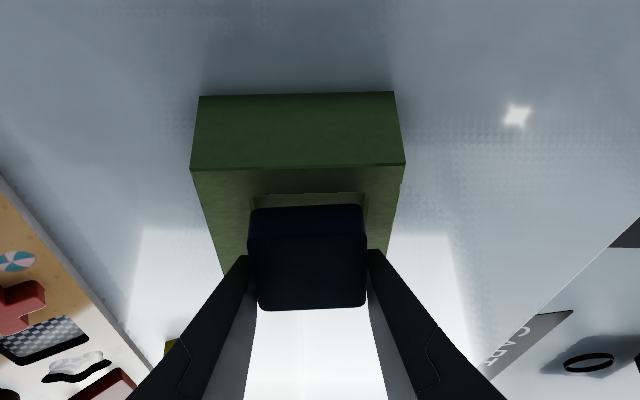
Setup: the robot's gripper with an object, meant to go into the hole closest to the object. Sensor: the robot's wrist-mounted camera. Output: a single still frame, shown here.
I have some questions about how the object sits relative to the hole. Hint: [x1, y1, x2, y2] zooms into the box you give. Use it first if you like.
[190, 120, 430, 360]
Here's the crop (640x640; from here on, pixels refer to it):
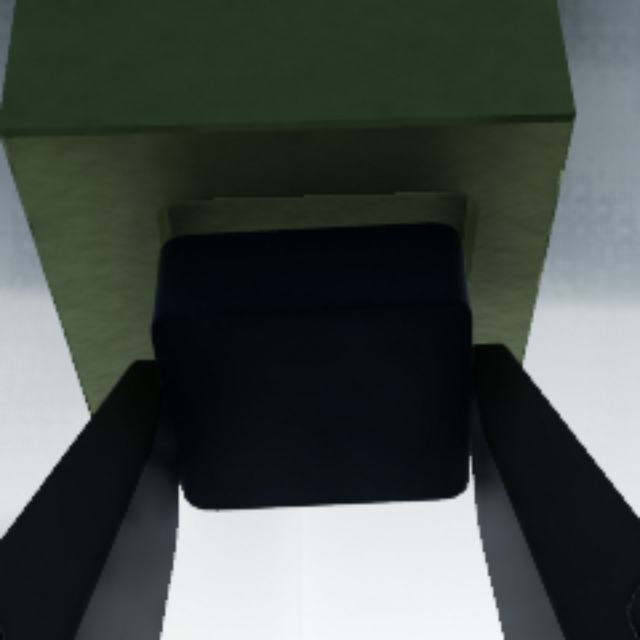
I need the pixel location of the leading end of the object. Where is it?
(318, 332)
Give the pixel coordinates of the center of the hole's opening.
(320, 284)
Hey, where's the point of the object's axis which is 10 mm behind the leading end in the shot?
(319, 401)
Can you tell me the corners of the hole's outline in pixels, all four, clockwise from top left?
(152, 200), (481, 190), (459, 354), (184, 363)
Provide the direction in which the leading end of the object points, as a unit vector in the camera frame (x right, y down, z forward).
[-0.02, -0.66, 0.75]
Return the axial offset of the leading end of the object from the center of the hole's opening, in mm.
6 mm
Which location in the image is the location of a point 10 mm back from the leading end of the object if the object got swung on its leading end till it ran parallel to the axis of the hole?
(320, 413)
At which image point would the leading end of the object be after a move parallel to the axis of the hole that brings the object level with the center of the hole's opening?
(317, 286)
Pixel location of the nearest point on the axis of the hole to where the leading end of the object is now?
(321, 330)
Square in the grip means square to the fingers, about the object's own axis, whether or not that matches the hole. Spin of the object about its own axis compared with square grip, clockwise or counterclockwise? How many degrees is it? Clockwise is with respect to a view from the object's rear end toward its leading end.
0 deg
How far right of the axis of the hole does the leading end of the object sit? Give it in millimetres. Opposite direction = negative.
0
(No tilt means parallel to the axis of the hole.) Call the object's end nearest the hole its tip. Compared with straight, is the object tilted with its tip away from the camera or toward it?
It's tilted with its tip away from the camera.
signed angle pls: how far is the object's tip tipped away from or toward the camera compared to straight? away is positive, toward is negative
+13°
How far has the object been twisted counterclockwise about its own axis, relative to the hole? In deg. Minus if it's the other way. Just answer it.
2
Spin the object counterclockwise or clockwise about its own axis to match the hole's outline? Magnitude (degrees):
clockwise, 2 deg
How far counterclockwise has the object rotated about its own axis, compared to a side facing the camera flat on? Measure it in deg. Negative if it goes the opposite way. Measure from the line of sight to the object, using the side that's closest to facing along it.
3
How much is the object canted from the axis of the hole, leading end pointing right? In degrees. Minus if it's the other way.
1
